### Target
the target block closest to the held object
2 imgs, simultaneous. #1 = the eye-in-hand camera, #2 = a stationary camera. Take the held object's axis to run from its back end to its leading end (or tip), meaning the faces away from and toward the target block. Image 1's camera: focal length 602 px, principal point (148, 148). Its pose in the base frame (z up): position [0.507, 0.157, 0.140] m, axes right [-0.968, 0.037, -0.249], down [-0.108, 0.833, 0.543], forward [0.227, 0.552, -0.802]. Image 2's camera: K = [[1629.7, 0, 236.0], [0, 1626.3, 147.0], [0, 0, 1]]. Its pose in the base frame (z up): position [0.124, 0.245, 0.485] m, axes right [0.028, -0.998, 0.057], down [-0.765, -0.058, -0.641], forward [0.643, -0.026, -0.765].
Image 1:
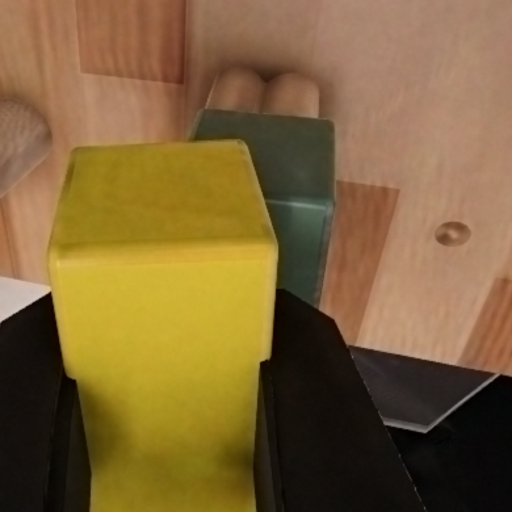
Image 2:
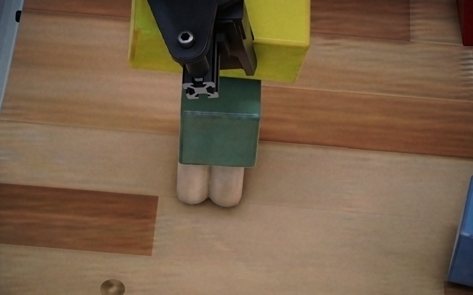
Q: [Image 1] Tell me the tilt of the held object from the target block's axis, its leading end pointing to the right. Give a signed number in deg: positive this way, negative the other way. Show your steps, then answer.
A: Leading end at (164, 282)
20 mm back along its center line: (167, 368)
If it were straight, that would be at (135, 373)
The difference has a component of 30.4 px to the right
At about 6.37 px/mm, that's 30.4 / 6.37 = 4.8 mm
Its back end leans asin(4.8 / 20) = 14° that way, so its leading end points to the left
=> -14
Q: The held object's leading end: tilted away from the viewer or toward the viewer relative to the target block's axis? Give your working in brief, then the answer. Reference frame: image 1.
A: If it were straight, the held object would be seen about 48° from end-on
It's seen about 41° from end-on
Its back end leans 48 - 41 = 7° toward the viewer, so its leading end points away from the viewer
=> Away
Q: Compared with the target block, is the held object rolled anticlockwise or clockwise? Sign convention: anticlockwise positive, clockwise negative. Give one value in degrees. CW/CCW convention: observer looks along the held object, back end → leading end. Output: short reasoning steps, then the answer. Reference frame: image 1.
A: Across its leading end, its midline runs from (87, 285) to (241, 279)
Matched to the target block, that would run from (87, 284) to (241, 280)
So it's rolled about 1° anticlockwise
=> +1
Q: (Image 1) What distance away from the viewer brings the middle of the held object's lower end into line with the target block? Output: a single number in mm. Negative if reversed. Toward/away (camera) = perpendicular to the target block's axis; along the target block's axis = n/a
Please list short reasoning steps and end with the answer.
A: Image 1: leading end at (164, 282), target block at (246, 254)
Image 2: leading end at (213, 41), target block at (221, 84)
Let g be the gap along the axis, d the offset away from image 1's camera, and s the offset to the right in image 1
s ≈ -13.5 mm
In image 1 it looks 8.0 mm out along the axis: 0.69 g + 0.72 d + 0.06 s = 8.0
In image 2 it looks -3.9 mm across the axis (right is positive): -0.99 d - 0.13 s = -3.9
Solving: g = 6.8 mm, d = 5.7 mm
=> -5.7
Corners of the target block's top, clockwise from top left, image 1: (168, 183), (338, 204), (318, 319), (171, 295)
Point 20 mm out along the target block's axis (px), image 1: (231, 340)
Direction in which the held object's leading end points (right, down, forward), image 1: [0.00, -0.48, 0.88]
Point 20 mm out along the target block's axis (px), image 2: (224, 45)
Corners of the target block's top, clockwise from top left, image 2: (183, 52), (262, 57), (261, 117), (179, 113)
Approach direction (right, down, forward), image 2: [-0.06, 0.64, 0.77]
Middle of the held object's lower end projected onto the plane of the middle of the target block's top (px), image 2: (212, 54)
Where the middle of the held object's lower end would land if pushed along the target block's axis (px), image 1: (172, 257)
